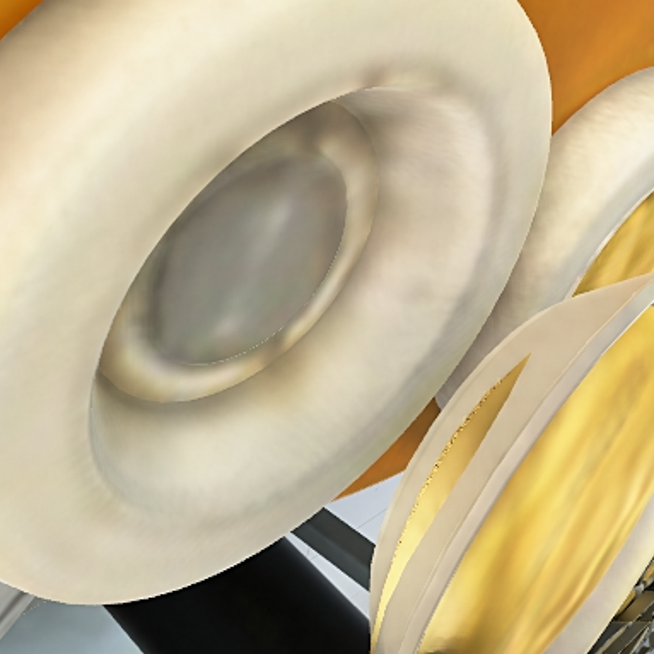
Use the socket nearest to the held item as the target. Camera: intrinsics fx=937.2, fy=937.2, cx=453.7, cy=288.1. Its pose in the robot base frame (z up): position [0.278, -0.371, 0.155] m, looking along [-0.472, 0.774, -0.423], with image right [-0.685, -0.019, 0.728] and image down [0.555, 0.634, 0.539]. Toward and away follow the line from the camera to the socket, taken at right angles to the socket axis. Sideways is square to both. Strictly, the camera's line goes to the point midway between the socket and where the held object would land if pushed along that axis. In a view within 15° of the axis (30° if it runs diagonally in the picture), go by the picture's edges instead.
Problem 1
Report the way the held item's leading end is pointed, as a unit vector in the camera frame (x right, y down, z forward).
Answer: [-0.76, -0.45, 0.48]

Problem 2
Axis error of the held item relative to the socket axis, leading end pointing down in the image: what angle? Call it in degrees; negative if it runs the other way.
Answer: 5

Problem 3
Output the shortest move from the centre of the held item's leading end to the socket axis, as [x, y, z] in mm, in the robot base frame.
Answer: [-0.3, 0.9, 0.0]

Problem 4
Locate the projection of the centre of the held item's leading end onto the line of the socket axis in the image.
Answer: (501, 466)

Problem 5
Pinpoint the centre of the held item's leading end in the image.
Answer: (500, 464)

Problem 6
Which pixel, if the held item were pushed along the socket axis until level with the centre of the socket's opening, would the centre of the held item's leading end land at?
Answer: (315, 312)

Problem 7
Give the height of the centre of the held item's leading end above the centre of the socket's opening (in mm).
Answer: 34.5 mm

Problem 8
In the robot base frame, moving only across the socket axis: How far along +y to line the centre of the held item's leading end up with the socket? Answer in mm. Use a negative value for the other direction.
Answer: 0.9

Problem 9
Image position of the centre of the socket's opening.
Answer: (318, 314)

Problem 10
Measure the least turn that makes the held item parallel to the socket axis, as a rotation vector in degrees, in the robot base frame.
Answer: [-6, 3, 0]

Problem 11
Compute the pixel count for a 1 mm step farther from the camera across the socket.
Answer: 3.6

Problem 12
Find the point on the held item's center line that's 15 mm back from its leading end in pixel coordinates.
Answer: (600, 532)

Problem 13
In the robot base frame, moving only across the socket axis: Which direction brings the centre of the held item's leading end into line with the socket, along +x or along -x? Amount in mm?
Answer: -x, 0.3 mm

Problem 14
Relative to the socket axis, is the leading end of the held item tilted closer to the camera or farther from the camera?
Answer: Farther

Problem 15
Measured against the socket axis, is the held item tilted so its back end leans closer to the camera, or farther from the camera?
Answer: Closer

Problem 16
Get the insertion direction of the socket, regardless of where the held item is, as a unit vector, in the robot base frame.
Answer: [0.00, 0.00, -1.00]

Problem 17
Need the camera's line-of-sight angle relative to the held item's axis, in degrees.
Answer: 70°

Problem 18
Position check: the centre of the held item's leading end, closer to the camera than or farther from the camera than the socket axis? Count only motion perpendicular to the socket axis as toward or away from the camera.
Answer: Closer

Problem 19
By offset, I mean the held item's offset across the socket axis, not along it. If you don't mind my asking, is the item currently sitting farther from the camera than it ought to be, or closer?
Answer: closer
